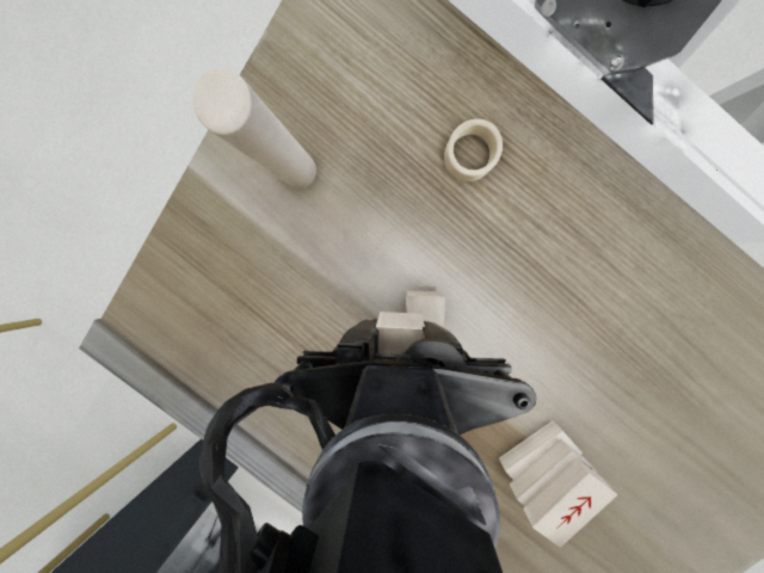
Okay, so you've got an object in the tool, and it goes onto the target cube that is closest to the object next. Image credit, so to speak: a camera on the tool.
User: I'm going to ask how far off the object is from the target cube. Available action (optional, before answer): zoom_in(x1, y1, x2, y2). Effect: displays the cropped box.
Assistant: zoom_in(330, 260, 470, 400)
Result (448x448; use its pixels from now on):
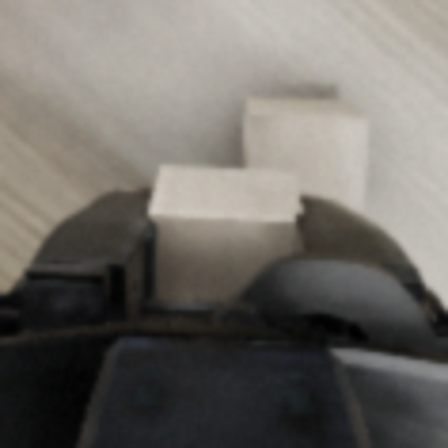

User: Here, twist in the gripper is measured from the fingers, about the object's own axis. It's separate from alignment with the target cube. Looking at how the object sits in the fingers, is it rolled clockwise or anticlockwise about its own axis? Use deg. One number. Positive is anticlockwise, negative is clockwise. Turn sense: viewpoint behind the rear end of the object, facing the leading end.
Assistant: -1

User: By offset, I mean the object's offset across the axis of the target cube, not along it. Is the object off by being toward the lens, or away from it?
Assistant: Away from the lens, 3.2 mm.

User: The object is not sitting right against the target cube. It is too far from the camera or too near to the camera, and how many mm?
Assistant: Too far from the camera, by 3.2 mm.

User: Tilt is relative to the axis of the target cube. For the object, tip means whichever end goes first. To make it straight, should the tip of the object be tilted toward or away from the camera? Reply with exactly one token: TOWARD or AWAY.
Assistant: AWAY

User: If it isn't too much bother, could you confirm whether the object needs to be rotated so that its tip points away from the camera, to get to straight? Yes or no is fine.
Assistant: Yes
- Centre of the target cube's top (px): [306, 174]
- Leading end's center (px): [223, 230]
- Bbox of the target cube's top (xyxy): [244, 113, 370, 235]
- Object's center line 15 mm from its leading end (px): [223, 259]
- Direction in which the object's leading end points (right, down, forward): [0.08, -0.20, 0.98]

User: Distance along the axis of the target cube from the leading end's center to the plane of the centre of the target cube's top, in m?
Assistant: Unclear at this size: probably 0.0130 to 0.0320 m. A closer look would help.
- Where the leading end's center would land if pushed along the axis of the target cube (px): [223, 206]
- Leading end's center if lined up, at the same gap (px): [316, 194]
